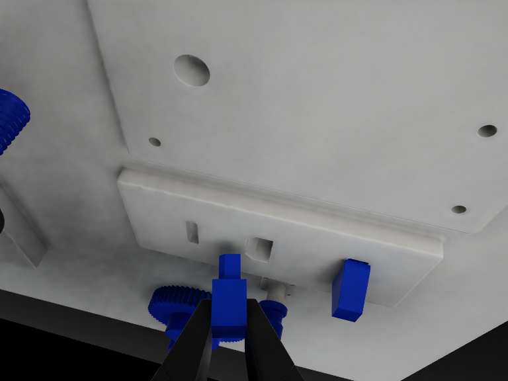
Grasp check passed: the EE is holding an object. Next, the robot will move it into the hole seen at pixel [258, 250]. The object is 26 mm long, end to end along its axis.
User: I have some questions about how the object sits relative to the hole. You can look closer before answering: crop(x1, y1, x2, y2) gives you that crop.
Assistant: crop(150, 180, 340, 370)
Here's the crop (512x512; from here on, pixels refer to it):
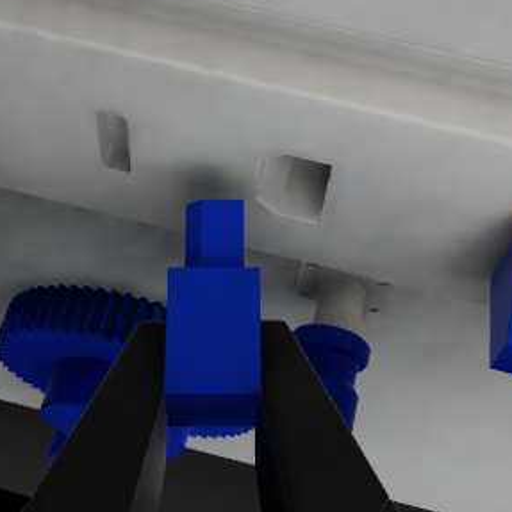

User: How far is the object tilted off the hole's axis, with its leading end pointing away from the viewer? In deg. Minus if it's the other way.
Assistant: -4

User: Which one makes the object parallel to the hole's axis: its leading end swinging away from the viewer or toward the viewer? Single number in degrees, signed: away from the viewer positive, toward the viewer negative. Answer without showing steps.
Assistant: 4

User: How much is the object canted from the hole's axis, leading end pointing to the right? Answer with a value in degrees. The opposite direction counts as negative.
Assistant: -14

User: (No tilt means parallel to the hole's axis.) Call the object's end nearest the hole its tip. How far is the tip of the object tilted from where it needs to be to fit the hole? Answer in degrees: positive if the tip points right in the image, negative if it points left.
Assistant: -14°
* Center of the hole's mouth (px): (290, 189)
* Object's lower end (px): (214, 220)
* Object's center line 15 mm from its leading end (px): (212, 325)
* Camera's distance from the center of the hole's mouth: 16.2 cm
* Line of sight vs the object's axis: 70°
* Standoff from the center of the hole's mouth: 7.7 mm
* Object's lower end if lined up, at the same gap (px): (279, 235)
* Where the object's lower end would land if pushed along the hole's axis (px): (227, 174)
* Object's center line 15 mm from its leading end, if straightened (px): (186, 318)
